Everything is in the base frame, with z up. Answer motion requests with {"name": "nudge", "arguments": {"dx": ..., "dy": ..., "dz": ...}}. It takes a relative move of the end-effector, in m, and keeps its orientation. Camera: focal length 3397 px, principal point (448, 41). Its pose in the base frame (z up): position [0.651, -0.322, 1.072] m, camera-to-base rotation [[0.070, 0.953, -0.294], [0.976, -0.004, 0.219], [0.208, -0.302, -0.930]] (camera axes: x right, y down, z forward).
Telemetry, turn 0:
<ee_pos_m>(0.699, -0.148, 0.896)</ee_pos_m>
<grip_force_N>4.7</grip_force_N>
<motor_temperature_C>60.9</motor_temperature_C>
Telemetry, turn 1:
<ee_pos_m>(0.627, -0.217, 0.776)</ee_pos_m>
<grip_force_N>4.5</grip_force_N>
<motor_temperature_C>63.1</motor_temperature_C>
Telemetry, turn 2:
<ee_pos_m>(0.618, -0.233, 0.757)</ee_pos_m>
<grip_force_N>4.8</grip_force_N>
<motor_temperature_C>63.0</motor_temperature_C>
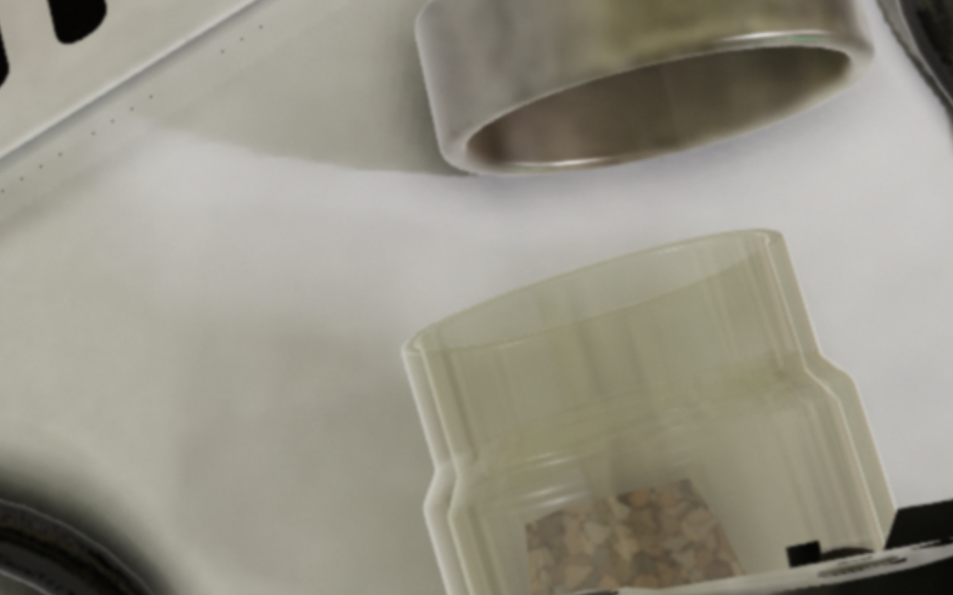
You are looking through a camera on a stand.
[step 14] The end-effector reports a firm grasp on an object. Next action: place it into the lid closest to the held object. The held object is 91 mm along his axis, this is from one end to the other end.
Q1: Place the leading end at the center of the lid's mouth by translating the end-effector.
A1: {"name": "nudge", "arguments": {"dx": -0.018, "dy": 0.009, "dz": -0.002}}
